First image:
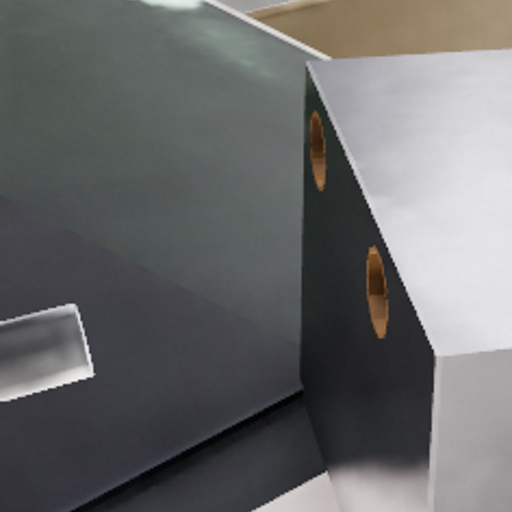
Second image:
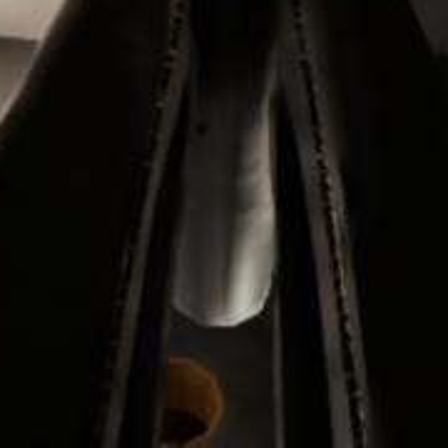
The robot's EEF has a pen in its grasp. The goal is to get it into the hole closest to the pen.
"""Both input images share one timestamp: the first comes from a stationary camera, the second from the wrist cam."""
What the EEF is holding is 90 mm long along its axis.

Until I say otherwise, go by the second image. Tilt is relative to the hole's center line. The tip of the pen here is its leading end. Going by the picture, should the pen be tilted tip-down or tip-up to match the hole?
tip-up
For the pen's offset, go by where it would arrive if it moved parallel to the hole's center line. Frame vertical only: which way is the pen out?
Toward the top
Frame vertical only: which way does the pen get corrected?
Toward the bottom
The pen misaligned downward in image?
No
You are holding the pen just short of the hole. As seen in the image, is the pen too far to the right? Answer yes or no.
Yes
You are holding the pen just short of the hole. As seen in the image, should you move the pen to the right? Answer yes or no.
No
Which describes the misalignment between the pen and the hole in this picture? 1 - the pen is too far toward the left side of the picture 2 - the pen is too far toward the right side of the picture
2
